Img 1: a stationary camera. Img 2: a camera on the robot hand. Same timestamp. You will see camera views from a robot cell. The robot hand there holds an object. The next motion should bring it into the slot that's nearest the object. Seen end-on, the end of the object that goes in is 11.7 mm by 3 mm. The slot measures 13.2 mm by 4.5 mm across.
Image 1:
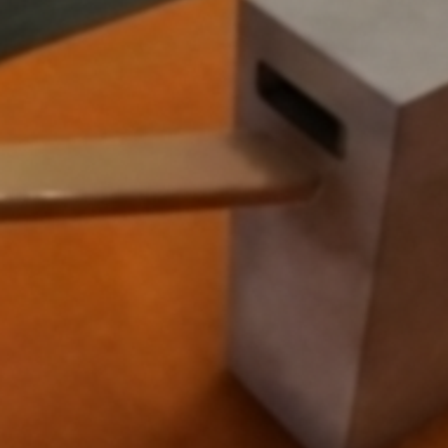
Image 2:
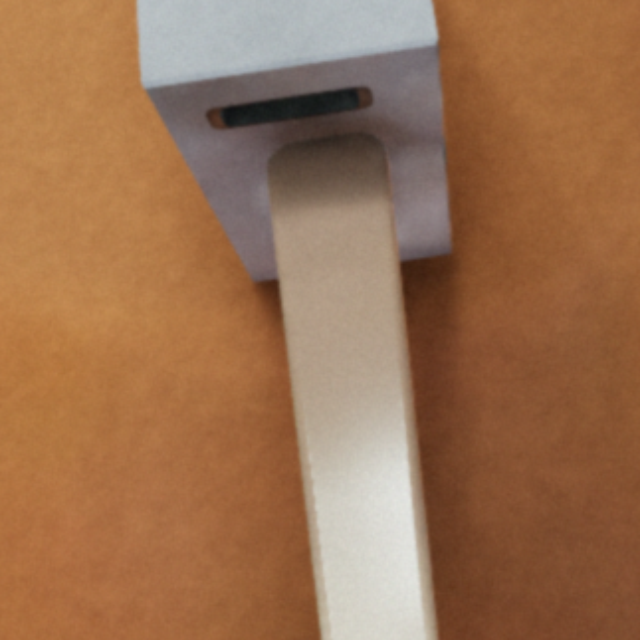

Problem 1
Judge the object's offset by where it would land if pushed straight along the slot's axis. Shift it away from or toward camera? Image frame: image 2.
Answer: Toward
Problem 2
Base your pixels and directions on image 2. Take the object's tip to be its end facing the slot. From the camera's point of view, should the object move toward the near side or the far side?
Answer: Toward the near side.
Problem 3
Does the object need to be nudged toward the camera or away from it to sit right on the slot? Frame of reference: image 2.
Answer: Toward it
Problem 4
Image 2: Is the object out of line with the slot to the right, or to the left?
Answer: right
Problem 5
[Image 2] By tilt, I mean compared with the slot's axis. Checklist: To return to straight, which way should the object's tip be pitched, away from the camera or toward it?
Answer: The tip should be pitched 21° toward the camera.
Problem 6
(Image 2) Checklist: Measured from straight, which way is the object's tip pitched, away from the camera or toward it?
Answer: The tip is pitched 21° away from the camera.
